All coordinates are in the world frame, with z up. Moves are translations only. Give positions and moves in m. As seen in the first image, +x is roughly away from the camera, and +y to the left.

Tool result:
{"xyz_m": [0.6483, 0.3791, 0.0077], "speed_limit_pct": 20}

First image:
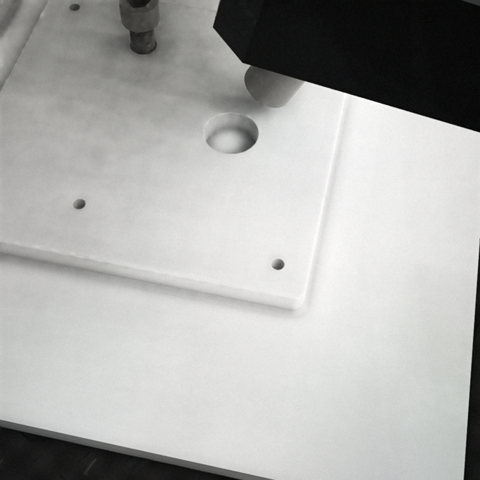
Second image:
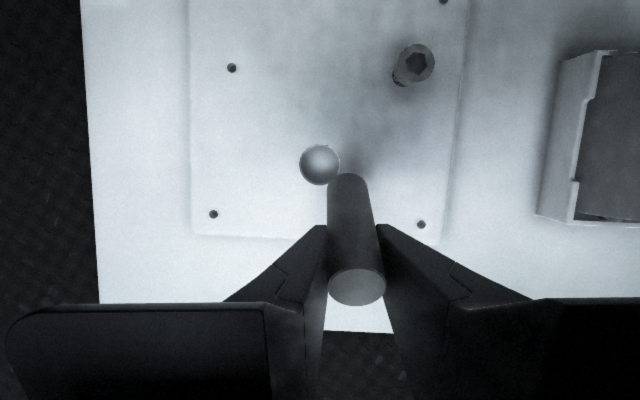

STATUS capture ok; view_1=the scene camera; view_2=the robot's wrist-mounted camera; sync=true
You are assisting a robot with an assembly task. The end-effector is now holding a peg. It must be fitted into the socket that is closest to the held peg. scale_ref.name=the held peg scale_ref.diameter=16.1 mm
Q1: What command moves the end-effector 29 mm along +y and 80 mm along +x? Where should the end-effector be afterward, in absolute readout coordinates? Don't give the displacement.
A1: [0.7283, 0.4081, 0.0077]
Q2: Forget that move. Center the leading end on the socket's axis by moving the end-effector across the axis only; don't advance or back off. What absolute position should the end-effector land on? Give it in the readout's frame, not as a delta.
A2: [0.6375, 0.3884, 0.0077]
